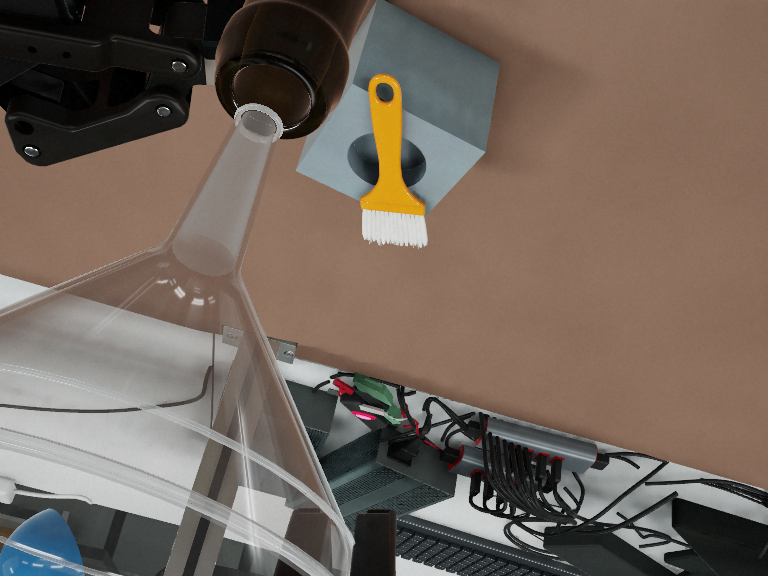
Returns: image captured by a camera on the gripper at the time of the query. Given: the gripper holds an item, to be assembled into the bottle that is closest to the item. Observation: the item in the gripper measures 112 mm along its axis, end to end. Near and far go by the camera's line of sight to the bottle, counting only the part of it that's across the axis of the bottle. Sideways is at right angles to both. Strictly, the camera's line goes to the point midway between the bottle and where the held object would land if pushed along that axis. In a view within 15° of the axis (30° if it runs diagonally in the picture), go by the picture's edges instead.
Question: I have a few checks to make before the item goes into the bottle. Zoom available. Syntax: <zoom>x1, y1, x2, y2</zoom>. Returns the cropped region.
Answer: <zoom>150, 0, 410, 260</zoom>
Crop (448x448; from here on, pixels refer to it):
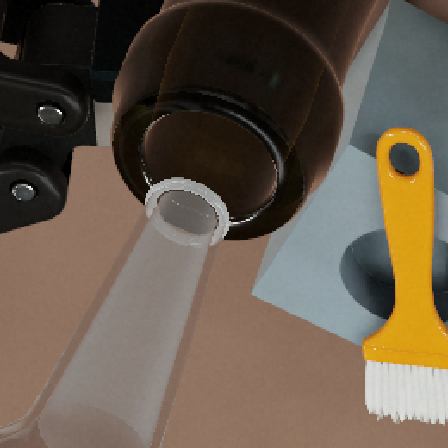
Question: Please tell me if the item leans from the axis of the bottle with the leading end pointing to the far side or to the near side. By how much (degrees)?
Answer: 1 degree to the far side
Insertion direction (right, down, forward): [0.18, -0.80, 0.57]
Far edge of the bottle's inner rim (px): (190, 214)
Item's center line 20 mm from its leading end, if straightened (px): (150, 313)
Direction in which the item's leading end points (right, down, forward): [0.20, -0.79, 0.58]
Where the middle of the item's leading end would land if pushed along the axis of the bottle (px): (199, 182)
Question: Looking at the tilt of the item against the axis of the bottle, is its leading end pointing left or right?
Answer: Right
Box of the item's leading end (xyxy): [147, 175, 231, 242]
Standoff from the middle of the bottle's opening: 5.5 mm
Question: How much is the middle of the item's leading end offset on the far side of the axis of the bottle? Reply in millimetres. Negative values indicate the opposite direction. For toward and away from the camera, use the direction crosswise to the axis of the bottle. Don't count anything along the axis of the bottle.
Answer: 3.1
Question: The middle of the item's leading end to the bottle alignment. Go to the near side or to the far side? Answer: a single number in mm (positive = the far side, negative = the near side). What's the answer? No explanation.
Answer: -3.1
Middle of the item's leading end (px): (189, 209)
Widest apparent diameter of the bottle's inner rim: 145 px
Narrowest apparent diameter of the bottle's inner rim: 99 px
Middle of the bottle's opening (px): (207, 169)
